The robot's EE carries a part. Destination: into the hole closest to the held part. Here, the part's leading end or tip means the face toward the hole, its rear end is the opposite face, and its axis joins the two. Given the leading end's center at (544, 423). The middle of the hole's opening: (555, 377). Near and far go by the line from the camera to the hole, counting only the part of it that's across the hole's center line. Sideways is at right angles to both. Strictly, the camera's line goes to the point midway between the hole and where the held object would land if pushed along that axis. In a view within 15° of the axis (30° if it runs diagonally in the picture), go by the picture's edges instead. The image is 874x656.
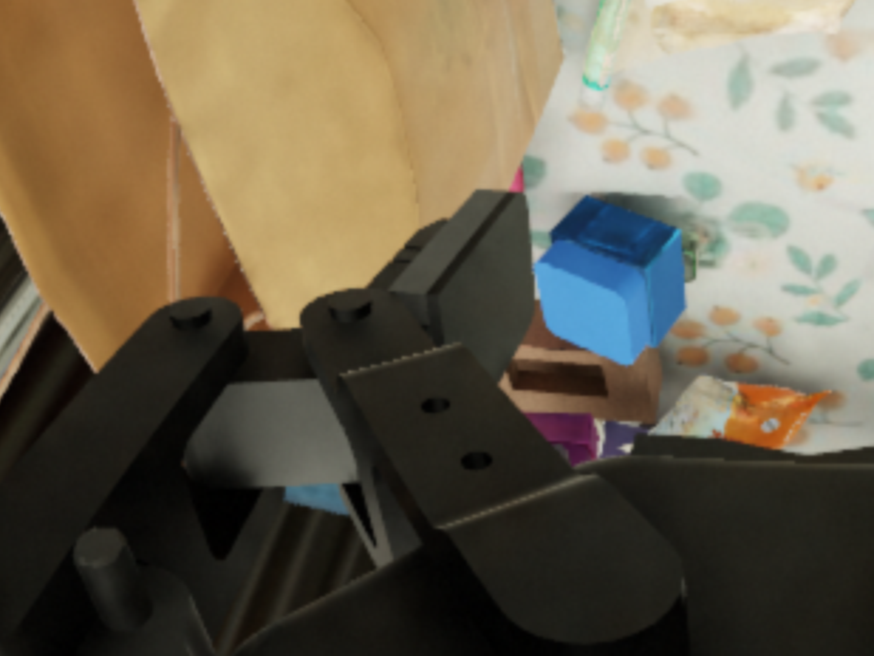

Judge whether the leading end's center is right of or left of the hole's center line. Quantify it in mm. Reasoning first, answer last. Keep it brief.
Leading end at (544, 423), hole at (555, 377)
Gap along the axis ≈ 35.6 mm
Pushed straight in, it lands at (556, 378)
Its miss has a component of 0.5 px right
Scale that way ≈ 1.62 px/mm
Offset = 0.5 / 1.62 = 0.3 mm
Final answer: Right, 0.3 mm
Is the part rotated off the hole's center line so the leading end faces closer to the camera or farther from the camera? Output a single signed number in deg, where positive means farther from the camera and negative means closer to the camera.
-8
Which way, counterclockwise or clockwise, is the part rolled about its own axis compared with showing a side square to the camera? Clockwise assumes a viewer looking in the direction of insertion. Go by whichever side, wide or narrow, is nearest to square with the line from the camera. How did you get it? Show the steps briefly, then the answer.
Across its leading end, its midline runs from (493, 421) to (596, 425)
Square to the camera, that would run from (492, 415) to (596, 431)
So it's rolled about 15° counterclockwise
Final answer: Counterclockwise
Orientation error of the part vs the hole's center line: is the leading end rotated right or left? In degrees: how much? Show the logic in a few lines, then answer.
Leading end at (544, 423)
10 mm back along its center line: (542, 438)
If it were straight, that would be at (540, 437)
The difference has a component of 2.0 px right
At about 1.7 px/mm, that's 2.0 / 1.7 = 1.2 mm
Its rear end leans asin(1.2 / 10) = 7° that way, so its leading end points left
Final answer: Left, 7°
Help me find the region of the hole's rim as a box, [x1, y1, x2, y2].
[501, 356, 609, 397]
